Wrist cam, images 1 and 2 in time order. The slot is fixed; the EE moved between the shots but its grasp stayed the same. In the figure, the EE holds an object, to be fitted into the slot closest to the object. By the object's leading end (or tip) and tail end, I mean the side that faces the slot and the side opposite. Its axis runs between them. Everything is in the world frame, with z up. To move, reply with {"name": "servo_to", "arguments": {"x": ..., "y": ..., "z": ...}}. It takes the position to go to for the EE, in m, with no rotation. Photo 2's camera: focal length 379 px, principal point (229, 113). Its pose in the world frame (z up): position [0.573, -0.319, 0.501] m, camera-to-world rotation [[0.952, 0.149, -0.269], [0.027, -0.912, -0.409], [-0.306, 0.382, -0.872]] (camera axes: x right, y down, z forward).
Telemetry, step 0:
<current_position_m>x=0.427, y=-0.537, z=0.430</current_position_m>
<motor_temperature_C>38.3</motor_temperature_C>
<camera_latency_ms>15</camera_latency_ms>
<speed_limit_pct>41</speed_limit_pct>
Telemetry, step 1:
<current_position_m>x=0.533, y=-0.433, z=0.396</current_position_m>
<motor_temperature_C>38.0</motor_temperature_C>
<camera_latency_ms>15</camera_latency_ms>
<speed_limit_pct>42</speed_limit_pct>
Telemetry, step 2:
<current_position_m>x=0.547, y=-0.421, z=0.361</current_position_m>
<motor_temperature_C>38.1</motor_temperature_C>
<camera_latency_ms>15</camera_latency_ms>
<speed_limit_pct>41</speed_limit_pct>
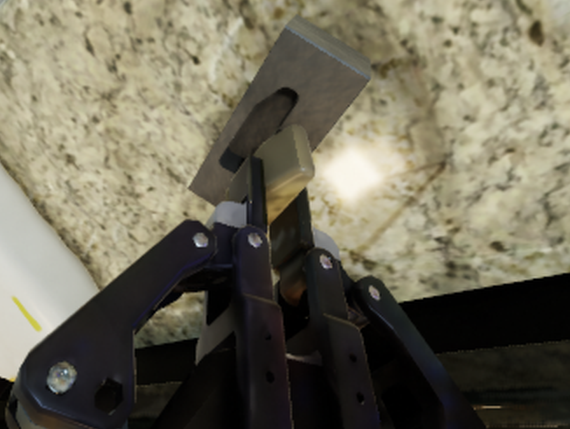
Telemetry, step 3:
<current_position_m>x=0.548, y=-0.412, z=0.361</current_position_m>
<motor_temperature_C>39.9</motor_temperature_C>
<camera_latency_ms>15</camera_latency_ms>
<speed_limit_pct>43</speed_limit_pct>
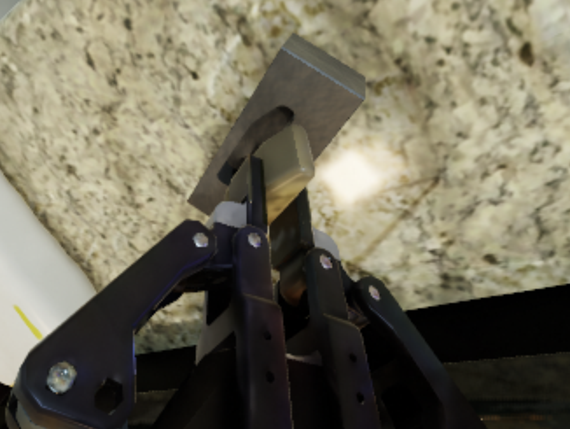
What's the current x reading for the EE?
0.548

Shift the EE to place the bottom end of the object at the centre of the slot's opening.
{"name": "servo_to", "arguments": {"x": 0.541, "y": -0.412, "z": 0.350}}

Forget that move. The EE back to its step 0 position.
{"name": "servo_to", "arguments": {"x": 0.427, "y": -0.537, "z": 0.430}}
